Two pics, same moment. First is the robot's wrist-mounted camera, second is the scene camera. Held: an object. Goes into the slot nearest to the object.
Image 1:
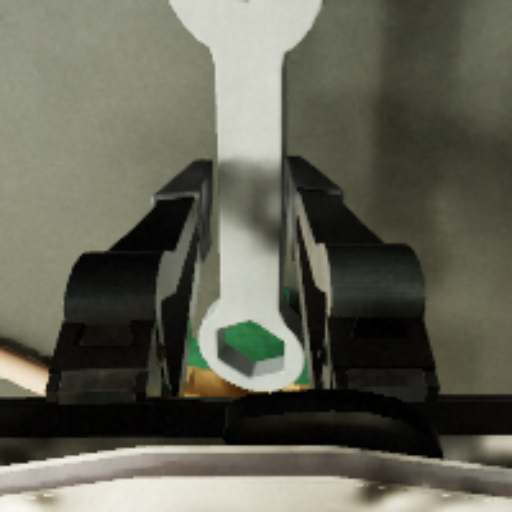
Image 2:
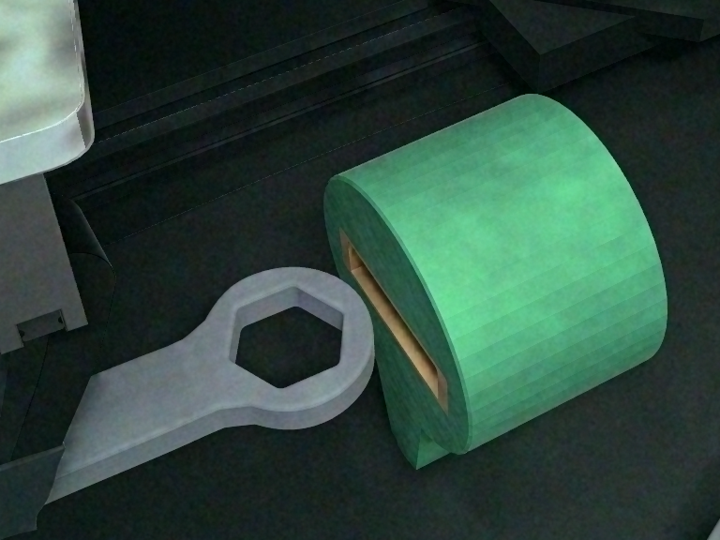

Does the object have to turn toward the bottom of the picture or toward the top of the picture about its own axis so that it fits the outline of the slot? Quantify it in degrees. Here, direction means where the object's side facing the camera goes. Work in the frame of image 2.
1.4° up

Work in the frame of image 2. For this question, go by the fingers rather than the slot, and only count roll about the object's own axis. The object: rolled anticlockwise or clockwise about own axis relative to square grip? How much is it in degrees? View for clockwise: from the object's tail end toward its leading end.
14.0° clockwise

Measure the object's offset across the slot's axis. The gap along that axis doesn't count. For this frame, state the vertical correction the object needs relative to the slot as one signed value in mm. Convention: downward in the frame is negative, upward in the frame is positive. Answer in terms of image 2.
-3.7 mm

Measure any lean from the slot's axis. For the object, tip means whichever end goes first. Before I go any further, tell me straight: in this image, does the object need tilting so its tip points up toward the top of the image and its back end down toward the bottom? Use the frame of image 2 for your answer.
Yes

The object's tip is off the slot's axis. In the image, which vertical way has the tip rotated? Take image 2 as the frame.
Down

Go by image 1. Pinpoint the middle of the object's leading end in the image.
(254,381)

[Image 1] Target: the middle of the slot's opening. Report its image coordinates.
(241,389)

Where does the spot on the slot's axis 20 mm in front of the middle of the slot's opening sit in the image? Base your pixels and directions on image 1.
(239,347)

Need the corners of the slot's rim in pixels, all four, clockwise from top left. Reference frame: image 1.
(192,368), (300,386), (294,411), (183,392)

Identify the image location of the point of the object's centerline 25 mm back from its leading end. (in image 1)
(253,328)

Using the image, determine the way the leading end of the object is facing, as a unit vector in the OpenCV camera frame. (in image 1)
[0.01, 0.90, 0.44]

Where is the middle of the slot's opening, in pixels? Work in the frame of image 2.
(391,317)

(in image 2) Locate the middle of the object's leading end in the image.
(364,311)

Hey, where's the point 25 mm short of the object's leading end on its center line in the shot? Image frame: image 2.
(262,355)

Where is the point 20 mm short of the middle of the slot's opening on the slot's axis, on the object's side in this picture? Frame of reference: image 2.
(311,355)

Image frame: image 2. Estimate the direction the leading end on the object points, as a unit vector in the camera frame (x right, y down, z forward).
[0.89, -0.38, 0.25]

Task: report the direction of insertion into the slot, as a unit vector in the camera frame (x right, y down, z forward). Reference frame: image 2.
[0.88, -0.40, 0.24]

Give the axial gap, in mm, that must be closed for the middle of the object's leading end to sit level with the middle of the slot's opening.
4.3 mm

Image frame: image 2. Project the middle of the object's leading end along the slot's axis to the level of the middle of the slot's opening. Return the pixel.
(381,303)

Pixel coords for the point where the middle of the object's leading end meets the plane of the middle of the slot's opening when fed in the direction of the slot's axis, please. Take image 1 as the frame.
(254,390)
